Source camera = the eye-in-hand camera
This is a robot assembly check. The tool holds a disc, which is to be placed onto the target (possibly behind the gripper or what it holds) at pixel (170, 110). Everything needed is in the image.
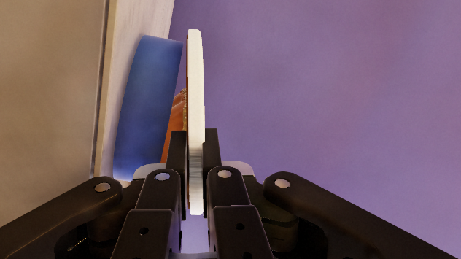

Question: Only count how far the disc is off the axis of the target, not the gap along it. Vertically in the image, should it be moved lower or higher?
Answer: Higher
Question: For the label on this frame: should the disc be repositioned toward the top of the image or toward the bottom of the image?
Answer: Top
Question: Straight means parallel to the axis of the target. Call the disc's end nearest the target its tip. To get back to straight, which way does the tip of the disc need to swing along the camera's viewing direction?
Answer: Toward the camera
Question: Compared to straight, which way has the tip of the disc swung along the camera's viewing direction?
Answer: Away from the camera
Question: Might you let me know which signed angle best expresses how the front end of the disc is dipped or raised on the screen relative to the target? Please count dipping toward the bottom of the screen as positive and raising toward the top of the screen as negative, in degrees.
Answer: +11°
